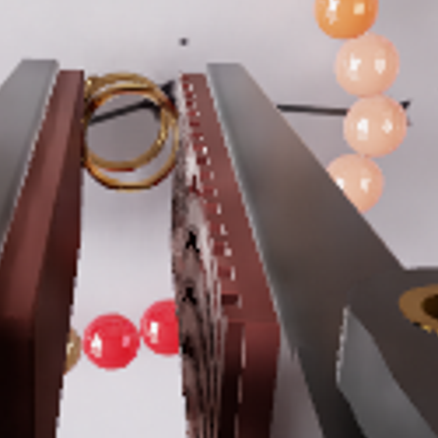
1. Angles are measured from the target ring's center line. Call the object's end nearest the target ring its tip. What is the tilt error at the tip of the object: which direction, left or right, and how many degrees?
Right, 10.0°
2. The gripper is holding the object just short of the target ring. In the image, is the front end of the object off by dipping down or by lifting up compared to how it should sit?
down
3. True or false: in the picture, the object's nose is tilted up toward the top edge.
False
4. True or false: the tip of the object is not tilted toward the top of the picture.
True
